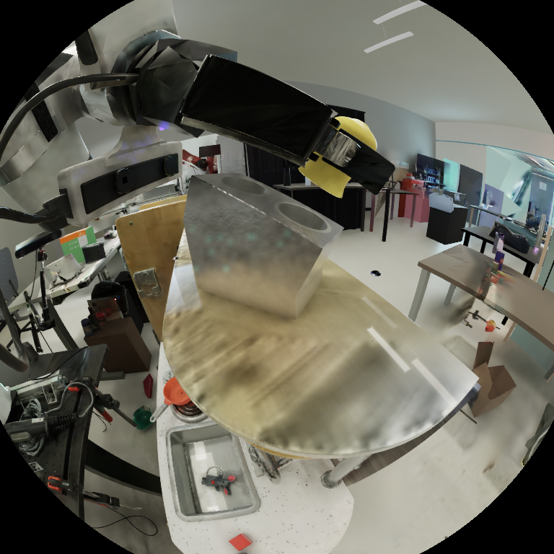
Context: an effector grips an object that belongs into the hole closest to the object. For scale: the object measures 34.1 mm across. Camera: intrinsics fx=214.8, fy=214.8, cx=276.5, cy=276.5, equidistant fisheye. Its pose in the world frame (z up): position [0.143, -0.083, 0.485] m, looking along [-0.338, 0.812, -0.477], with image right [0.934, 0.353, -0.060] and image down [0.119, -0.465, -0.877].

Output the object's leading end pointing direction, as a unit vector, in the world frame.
[-0.57, -0.02, -0.82]

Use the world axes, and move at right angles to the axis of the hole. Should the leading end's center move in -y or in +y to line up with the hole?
-y

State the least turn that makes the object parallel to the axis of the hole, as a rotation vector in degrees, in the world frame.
[1, -9, 0]

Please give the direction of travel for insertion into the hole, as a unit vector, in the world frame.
[-0.43, 0.00, -0.90]

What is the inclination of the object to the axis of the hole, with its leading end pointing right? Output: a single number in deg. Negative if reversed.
-9

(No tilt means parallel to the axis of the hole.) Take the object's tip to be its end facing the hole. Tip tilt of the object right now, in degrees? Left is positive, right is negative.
+9°

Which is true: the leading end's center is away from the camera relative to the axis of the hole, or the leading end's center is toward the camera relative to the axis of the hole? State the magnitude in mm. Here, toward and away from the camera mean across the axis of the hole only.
Can't tell exactly from this view: somewhere between 1 mm toward and 9 mm away. A closer look or another angle would help.
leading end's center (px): (320, 182)
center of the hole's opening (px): (303, 215)
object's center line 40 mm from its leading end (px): (354, 134)
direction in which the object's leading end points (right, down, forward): [-0.49, 0.66, 0.57]
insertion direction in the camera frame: [-0.35, 0.74, 0.58]
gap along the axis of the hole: 24 mm
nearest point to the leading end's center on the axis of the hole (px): (318, 183)
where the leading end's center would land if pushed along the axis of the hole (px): (305, 213)
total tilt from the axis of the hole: 9°
